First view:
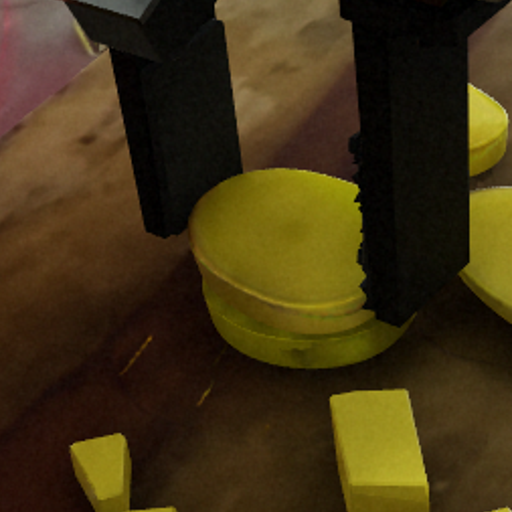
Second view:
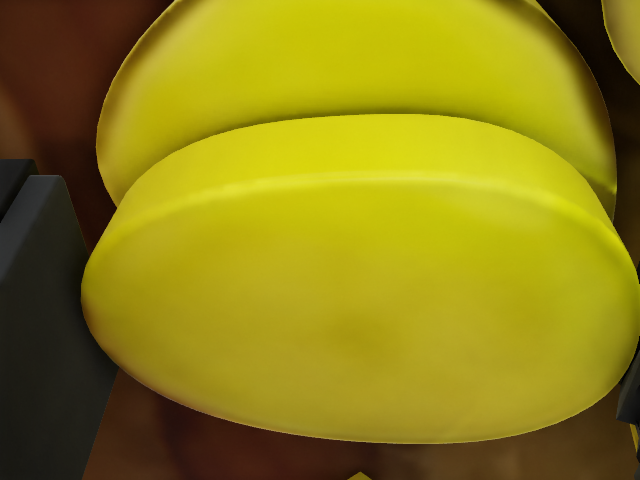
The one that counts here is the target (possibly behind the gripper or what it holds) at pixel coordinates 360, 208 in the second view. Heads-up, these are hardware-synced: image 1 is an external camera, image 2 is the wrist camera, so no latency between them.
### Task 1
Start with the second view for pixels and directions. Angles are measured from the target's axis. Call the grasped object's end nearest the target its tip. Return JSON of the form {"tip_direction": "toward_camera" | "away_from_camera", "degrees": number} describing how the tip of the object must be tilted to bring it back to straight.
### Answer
{"tip_direction": "away_from_camera", "degrees": 4}

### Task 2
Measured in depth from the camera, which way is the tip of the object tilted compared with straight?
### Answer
Toward the camera

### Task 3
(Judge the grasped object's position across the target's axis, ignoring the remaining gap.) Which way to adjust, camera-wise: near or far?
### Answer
Near.
